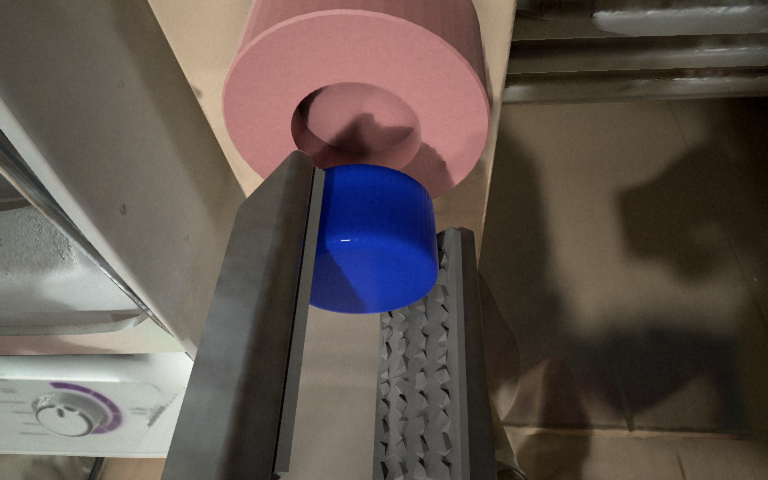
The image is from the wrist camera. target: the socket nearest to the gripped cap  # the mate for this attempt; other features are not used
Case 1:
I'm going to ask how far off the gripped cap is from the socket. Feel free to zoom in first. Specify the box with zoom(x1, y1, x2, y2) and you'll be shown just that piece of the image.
zoom(250, 10, 570, 330)
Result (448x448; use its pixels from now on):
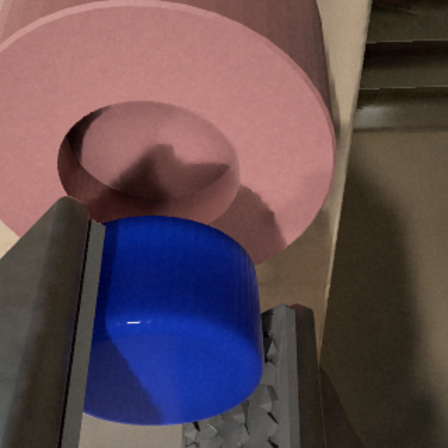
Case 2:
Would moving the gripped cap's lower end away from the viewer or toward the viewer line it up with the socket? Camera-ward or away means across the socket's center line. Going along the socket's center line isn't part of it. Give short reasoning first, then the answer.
Leading end at [153, 285], socket at [149, 176]
Gap along the axis ≈ 25.4 mm
Pushed straight in, it lands at [163, 168]
Its miss has a component of 9.4 px toward the viewer
Scale that way ≈ 4.22 px/mm
Offset = 9.4 / 4.22 = 2.2 mm
=> Away
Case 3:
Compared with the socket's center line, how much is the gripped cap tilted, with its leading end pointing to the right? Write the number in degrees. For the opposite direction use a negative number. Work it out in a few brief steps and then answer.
Leading end at [153, 285]
10 mm back along its center line: [153, 341]
If it were straight, that would be at [149, 341]
The difference has a component of 4.6 px to the right
At about 6.94 px/mm, that's 4.6 / 6.94 = 0.7 mm
Its back end leans asin(0.7 / 10) = 4° that way, so its leading end points to the left
=> -4
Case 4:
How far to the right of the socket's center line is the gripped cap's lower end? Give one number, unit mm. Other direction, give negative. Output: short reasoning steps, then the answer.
Leading end at [153, 285], socket at [149, 176]
Gap along the axis ≈ 25.4 mm
Pushed straight in, it lands at [163, 168]
Its miss has a component of 14.0 px to the right
Scale that way ≈ 5.74 px/mm
Offset = 14.0 / 5.74 = 2.4 mm
=> 2.4
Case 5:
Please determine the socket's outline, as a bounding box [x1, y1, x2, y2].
[57, 100, 240, 236]
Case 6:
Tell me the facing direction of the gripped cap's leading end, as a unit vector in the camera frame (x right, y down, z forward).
[-0.03, -0.83, 0.55]
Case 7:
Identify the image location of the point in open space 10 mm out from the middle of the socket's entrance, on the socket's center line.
[144, 218]
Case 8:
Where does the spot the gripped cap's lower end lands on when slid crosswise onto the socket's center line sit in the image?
[137, 292]
